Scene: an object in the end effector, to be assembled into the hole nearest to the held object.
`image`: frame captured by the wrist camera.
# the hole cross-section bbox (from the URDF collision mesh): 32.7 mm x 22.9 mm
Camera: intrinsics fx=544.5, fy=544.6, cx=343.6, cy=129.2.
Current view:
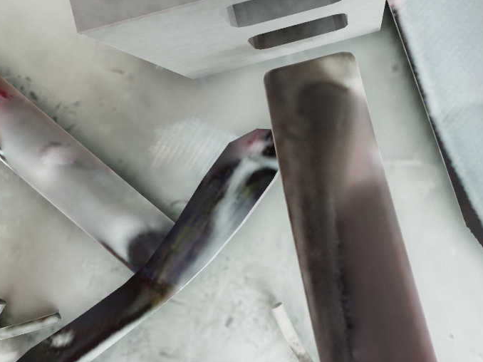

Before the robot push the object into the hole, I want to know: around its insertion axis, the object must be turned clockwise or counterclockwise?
Counterclockwise
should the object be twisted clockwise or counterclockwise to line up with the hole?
counterclockwise
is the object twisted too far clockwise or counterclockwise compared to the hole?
clockwise
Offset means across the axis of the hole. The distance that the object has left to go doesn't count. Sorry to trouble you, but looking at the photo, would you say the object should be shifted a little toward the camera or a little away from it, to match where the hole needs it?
toward
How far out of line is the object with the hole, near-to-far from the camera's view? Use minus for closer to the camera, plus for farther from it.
+2 mm
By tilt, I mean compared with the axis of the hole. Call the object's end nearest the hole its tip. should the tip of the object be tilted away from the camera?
no
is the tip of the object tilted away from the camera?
yes
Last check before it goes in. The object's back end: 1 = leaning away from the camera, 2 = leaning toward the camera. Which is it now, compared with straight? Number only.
2
